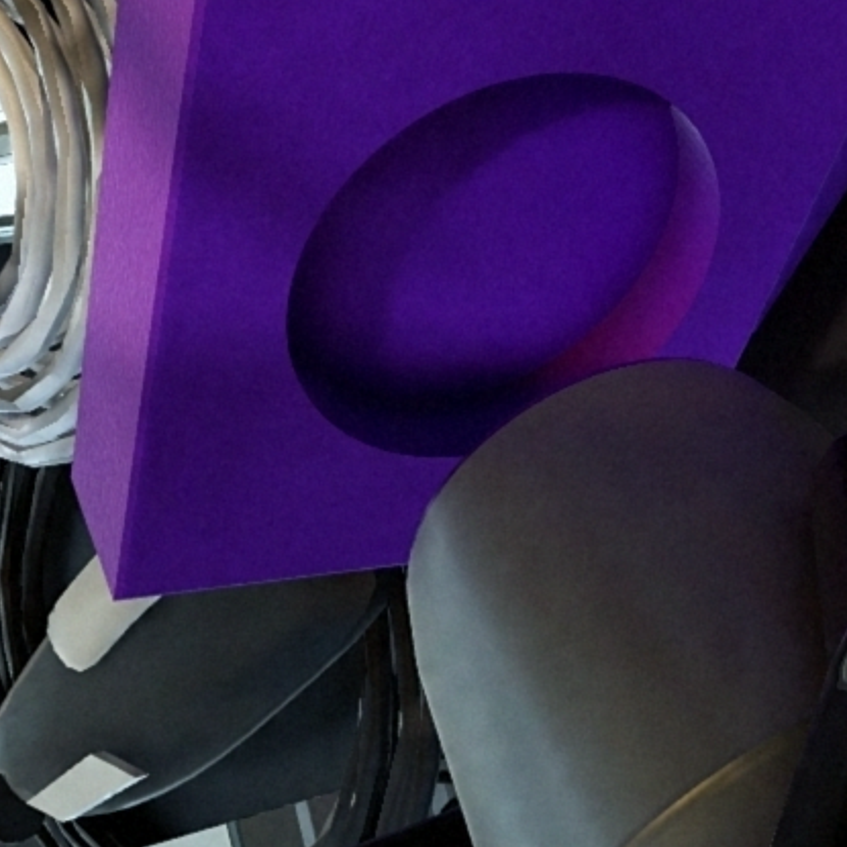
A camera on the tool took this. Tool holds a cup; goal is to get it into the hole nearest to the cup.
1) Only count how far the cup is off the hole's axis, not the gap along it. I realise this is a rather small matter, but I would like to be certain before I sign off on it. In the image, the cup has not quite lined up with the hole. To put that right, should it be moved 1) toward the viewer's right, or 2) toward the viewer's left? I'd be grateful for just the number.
1
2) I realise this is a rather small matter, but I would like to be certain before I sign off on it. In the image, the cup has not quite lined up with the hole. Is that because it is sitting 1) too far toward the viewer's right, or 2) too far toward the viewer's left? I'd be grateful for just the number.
2
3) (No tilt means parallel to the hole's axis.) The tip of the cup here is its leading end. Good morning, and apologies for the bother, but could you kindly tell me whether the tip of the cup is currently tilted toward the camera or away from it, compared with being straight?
Away
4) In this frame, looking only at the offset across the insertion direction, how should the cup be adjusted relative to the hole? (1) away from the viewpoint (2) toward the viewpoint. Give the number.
2
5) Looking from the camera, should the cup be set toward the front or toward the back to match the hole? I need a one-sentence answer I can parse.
It should be set toward the front.
